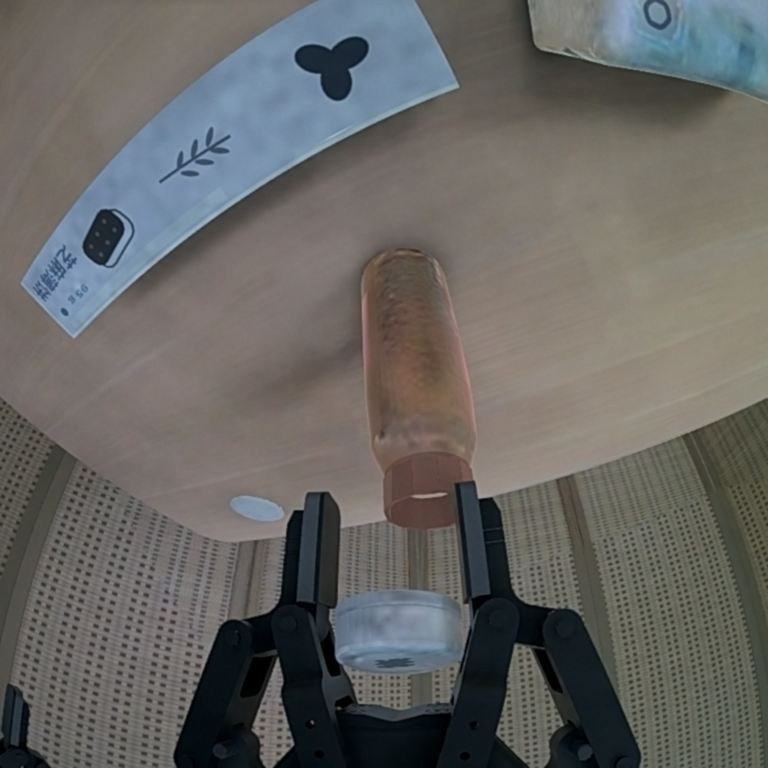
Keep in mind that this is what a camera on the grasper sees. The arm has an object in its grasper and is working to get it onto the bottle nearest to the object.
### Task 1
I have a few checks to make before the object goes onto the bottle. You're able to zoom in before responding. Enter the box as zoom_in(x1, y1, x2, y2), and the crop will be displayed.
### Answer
zoom_in(290, 480, 540, 730)
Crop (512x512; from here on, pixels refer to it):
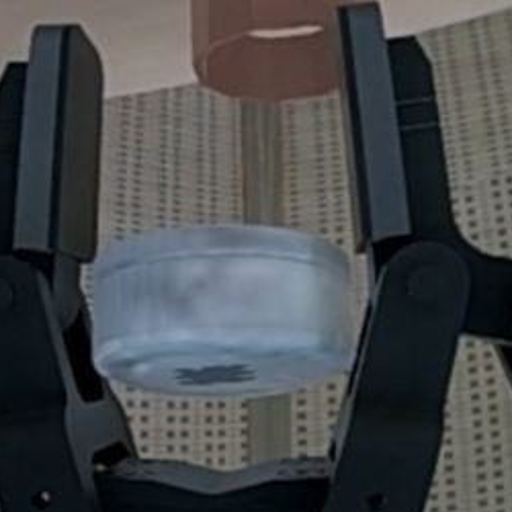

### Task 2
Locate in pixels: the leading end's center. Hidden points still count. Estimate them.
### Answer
(220, 273)

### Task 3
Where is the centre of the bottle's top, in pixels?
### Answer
(288, 67)

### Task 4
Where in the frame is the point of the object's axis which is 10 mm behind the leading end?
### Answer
(221, 330)

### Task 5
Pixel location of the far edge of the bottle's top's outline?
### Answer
(286, 102)

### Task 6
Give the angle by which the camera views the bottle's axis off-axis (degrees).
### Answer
66°

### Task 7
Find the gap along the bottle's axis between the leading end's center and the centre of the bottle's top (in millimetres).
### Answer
38 mm

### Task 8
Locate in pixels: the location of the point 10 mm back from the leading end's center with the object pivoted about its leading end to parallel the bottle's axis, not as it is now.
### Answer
(221, 333)

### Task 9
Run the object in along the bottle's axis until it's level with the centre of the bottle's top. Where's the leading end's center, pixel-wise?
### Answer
(218, 64)

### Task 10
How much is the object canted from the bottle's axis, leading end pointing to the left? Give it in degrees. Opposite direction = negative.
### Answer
1

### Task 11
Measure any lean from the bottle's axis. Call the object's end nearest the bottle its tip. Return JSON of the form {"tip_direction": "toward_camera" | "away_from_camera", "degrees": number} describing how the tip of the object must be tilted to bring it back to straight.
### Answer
{"tip_direction": "toward_camera", "degrees": 11}

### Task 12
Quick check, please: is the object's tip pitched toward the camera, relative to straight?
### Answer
No

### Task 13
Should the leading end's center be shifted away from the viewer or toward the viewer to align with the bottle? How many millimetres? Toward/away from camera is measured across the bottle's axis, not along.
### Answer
away, 3 mm
